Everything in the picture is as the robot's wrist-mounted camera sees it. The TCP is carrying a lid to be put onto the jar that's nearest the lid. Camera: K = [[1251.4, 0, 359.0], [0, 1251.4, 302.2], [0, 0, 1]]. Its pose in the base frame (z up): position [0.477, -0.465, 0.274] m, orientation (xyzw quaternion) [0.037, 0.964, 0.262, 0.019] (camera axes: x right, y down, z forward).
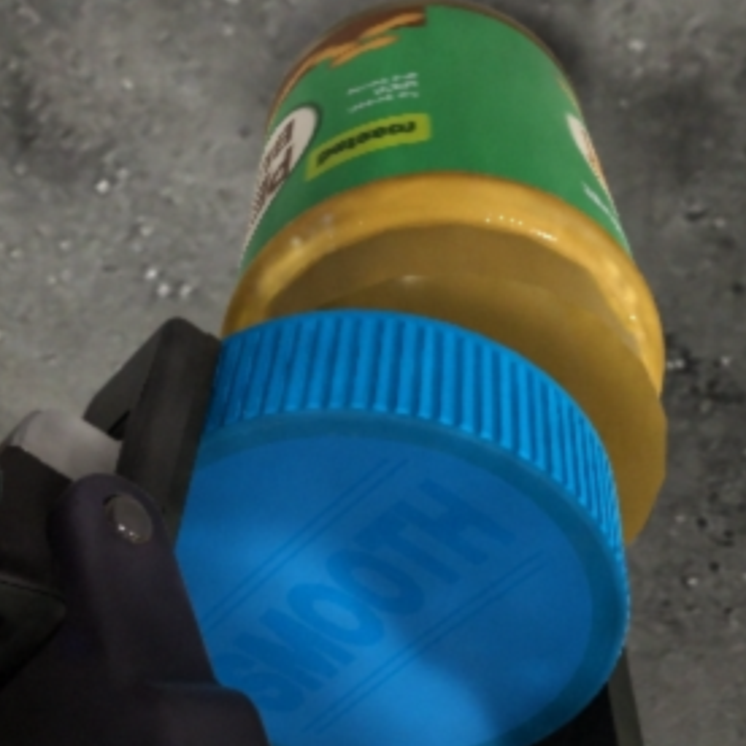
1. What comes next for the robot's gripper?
Tilt the lid's tail end 4° to the right and 4° nearer to the camera, pivoting on its leading end. Move the lid 11.7 mm to the right and 2.2 mm nearer to the camera. Then slide it straight on.
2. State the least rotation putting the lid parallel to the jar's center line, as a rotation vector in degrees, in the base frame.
[4, -4, 0]
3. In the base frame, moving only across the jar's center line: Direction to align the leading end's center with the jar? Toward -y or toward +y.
-y
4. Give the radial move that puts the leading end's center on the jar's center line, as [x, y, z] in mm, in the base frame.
[-11.7, -1.7, 0.0]
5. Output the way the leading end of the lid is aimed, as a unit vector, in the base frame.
[-0.07, -0.06, -1.00]
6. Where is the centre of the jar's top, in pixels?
[445, 464]
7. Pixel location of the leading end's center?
[367, 508]
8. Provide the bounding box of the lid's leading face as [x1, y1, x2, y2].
[127, 309, 613, 669]
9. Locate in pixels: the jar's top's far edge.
[446, 627]
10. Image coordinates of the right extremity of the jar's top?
[669, 459]
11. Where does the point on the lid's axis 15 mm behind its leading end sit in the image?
[359, 585]
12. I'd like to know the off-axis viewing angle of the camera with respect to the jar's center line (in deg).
38
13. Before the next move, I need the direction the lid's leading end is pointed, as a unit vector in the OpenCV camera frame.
[0.08, -0.56, 0.82]
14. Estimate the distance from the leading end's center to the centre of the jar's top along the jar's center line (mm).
7.2
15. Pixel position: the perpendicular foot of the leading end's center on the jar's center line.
[447, 495]
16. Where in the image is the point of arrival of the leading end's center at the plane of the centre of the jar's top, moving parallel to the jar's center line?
[368, 477]
